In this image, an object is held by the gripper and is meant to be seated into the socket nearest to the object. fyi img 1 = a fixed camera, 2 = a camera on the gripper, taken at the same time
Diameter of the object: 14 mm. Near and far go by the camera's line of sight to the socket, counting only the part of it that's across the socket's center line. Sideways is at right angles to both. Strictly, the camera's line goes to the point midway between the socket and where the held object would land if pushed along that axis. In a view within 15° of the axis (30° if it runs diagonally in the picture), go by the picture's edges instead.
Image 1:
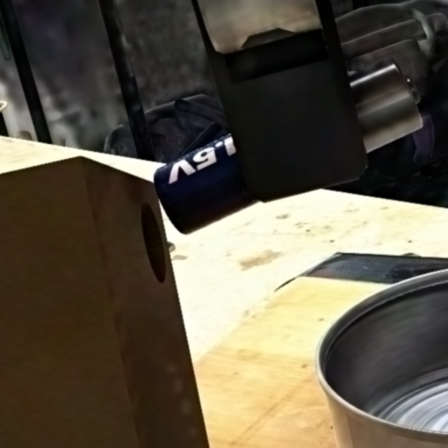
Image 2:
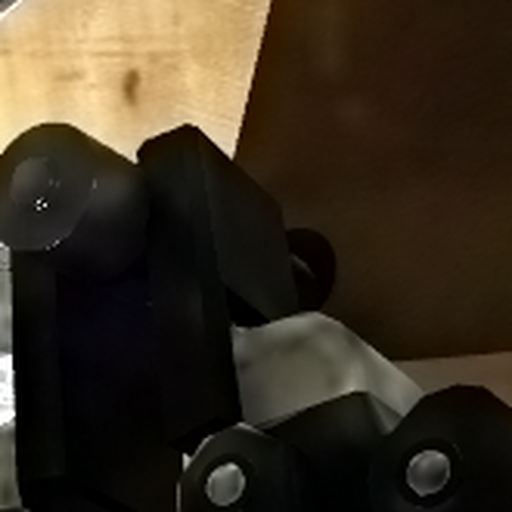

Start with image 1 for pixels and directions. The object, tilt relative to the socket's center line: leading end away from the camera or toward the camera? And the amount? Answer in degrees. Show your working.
If it were straight, the object would be seen about 80° from end-on
It's seen about 75° from end-on
Its back end leans 80 - 75 = 5° toward the camera, so its leading end points away from the camera
So: 5 deg away
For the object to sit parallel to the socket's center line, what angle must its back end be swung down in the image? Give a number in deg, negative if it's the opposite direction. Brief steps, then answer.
Leading end at (170, 203)
50 mm back along its center line: (413, 89)
If it were straight, that would be at (429, 147)
The difference has a component of 58.8 px up in the image
At about 5.48 px/mm, that's 58.8 / 5.48 = 10.7 mm
Its back end leans asin(10.7 / 50) = 12° that way, so its leading end points down in the image
So: +12
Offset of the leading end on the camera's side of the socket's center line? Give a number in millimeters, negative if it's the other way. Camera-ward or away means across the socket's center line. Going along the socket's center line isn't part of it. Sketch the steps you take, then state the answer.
Image 1: leading end at (170, 203), socket at (154, 242)
Image 2: leading end at (272, 306), socket at (283, 282)
Let g be the gap along the axis, d the offset away from image 1's camera, and s the offset downward in image 1
s ≈ -6.7 mm
In image 1 it looks 4.6 mm out along the axis: 0.98 g + 0.21 d = 4.6
In image 2 it looks 3.3 mm across the axis (down is positive): 0.65 d - 0.76 s = 3.3
Solving: g = 5.3 mm, d = -2.8 mm
So: +2.8
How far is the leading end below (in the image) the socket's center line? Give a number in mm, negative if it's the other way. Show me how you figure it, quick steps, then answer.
Leading end at (170, 203), socket at (154, 242)
Gap along the axis ≈ 5.3 mm
Pushed straight in, it lands at (143, 209)
Its miss has a component of 34.6 px up in the image
Scale that way ≈ 5.14 px/mm
Offset = 34.6 / 5.14 = 6.7 mm
So: -6.7
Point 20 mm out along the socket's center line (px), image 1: (253, 221)
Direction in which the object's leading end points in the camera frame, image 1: [-0.89, 0.40, 0.20]
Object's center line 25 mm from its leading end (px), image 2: (166, 252)
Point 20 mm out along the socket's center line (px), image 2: (196, 210)
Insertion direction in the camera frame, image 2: [0.53, 0.60, 0.61]
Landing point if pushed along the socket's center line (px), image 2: (294, 324)
